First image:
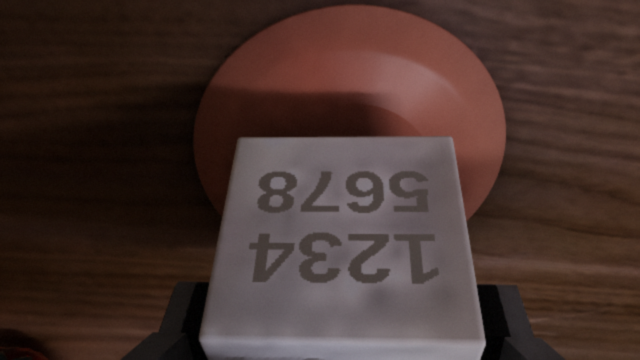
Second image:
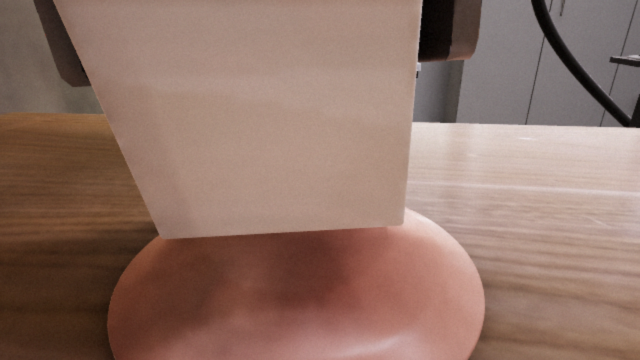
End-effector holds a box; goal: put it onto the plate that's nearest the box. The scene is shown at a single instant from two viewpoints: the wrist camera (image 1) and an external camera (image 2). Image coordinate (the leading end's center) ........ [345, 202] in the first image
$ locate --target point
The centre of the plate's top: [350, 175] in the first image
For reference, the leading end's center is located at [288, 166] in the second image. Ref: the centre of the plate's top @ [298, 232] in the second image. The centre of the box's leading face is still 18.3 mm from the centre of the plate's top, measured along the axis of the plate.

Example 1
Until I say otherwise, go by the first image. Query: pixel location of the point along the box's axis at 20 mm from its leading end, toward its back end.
[344, 264]

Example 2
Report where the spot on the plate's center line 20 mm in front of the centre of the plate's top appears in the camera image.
[354, 217]

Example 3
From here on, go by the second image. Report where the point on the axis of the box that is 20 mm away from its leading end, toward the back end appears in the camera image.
[278, 96]

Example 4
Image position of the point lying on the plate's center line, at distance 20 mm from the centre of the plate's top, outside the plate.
[295, 165]

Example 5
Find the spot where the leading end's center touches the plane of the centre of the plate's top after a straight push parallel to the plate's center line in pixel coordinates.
[291, 225]

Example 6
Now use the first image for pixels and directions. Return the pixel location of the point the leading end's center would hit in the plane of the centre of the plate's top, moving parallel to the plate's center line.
[342, 165]

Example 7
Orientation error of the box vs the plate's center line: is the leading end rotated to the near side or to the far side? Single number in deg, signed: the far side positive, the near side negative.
-12

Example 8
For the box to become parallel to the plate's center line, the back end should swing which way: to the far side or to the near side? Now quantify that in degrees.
12° to the near side

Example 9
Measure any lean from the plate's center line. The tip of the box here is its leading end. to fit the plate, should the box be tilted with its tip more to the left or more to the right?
left

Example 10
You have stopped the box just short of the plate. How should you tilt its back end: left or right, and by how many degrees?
Right, 4°

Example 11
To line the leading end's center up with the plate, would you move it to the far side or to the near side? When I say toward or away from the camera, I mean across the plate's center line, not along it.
far side

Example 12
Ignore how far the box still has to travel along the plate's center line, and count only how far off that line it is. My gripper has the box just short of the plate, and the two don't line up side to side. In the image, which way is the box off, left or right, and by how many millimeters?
Left, 2 mm

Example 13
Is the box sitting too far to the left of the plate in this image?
Yes

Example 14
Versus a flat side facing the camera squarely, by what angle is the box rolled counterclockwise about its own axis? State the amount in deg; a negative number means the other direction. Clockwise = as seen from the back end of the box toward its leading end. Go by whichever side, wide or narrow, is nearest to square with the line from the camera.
1

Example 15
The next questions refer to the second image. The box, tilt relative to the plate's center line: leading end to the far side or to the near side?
far side

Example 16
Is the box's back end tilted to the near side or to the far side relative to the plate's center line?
near side
